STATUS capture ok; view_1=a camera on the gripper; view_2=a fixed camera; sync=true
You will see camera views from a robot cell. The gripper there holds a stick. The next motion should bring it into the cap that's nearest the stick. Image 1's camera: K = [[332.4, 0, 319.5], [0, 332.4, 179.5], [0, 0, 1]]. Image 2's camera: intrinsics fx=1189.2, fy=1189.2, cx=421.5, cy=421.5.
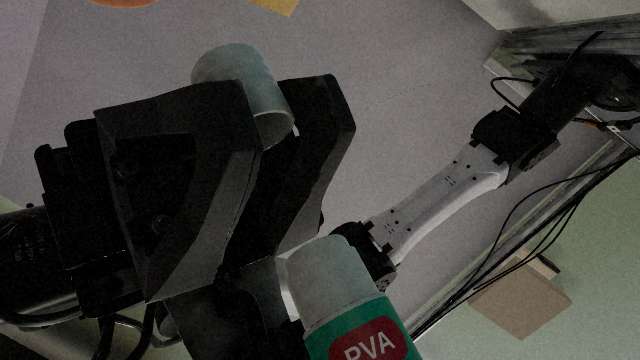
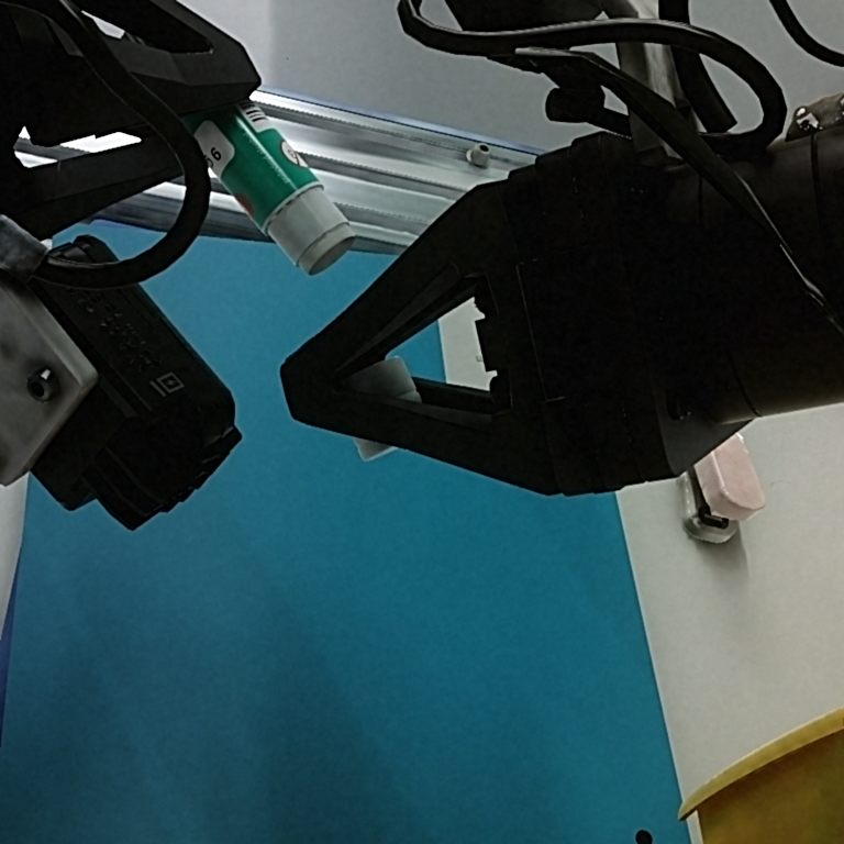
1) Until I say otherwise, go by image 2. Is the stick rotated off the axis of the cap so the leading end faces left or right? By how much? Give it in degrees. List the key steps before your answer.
Leading end at [332, 256]
30 mm back along its center line: [257, 166]
If it were straight, that would be at [282, 150]
The difference has a component of 29.1 px left
At about 3.96 px/mm, that's 29.1 / 3.96 = 7.3 mm
Its tail end leans asin(7.3 / 30) = 14° that way, so its leading end points right
Answer: right, 14 degrees

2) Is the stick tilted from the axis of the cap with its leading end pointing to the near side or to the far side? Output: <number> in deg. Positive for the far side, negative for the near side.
0
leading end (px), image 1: [314, 251]
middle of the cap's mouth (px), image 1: [257, 135]
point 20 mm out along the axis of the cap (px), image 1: [292, 208]
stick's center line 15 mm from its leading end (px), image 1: [344, 313]
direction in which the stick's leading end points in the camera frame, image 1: [-0.42, -0.76, 0.49]
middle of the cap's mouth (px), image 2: [365, 373]
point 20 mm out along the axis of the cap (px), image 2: [331, 301]
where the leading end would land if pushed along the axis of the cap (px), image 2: [384, 364]
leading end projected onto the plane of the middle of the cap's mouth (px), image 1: [263, 143]

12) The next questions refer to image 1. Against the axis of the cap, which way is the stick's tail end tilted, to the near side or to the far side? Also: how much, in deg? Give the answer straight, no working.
near side, 14 degrees

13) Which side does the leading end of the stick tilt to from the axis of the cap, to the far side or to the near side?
far side
